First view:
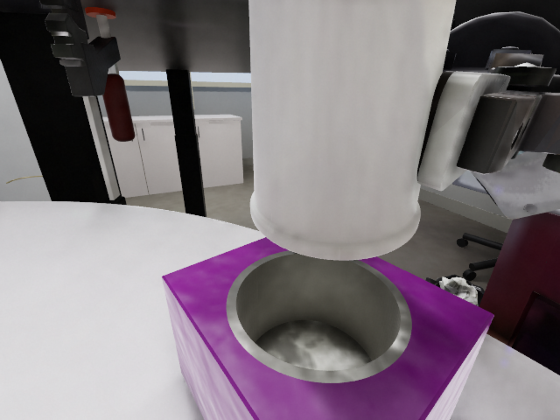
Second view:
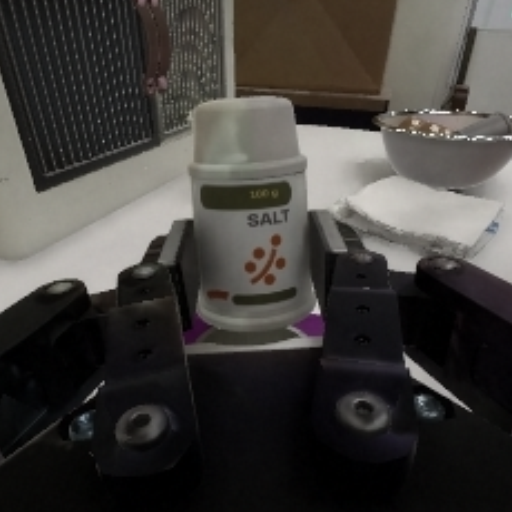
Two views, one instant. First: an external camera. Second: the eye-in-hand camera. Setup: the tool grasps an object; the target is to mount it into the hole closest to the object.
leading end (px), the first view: [330, 208]
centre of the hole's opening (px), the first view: [315, 296]
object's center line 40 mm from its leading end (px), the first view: [340, 42]
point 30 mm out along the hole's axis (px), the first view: [322, 208]
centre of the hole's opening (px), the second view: [254, 355]
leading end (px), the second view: [256, 304]
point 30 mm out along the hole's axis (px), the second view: [255, 295]
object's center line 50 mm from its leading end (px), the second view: [247, 163]
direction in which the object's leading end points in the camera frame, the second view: [0.05, 0.89, 0.44]
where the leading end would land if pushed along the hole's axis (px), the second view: [255, 362]
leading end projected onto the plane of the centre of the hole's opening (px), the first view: [323, 289]

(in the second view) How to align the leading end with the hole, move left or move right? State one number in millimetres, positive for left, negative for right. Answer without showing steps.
0.3

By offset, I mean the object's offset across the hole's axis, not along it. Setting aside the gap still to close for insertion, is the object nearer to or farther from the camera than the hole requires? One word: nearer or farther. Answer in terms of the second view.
nearer

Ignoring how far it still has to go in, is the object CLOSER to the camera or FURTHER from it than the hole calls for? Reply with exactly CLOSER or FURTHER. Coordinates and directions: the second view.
CLOSER

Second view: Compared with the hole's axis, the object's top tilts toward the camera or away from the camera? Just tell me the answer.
away

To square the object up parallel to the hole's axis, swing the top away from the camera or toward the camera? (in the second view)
toward

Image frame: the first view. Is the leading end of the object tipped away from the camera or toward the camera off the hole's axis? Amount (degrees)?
away, 10 deg
